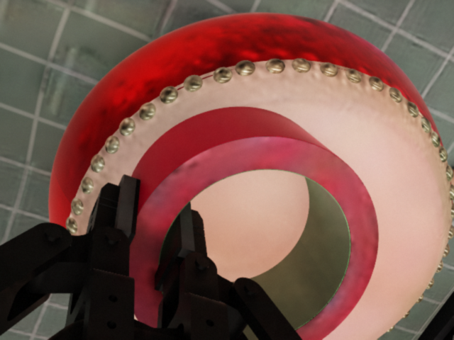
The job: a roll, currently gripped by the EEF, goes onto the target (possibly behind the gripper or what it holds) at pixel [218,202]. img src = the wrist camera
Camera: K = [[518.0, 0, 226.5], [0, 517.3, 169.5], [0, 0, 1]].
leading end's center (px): (233, 212)
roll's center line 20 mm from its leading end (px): (242, 232)
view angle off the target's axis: 32°
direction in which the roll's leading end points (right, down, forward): [-0.19, -0.35, 0.92]
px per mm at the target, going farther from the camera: 1.7
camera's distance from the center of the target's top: 25.4 cm
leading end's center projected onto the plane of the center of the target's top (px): (230, 201)

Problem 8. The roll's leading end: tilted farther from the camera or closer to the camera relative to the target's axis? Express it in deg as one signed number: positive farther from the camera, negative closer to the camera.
6

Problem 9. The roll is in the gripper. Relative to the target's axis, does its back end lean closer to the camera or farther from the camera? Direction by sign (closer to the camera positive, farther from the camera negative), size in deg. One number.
6

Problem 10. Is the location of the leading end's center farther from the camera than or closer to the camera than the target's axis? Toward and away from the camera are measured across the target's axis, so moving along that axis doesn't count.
farther

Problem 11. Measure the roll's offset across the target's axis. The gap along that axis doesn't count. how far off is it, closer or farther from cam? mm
farther, 1.2 mm

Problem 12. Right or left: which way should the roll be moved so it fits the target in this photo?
left

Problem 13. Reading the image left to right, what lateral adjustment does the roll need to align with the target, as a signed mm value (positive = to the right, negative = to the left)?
-6.3 mm

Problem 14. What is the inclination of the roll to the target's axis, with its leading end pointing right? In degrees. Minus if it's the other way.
-5

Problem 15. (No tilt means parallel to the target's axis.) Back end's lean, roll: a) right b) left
a
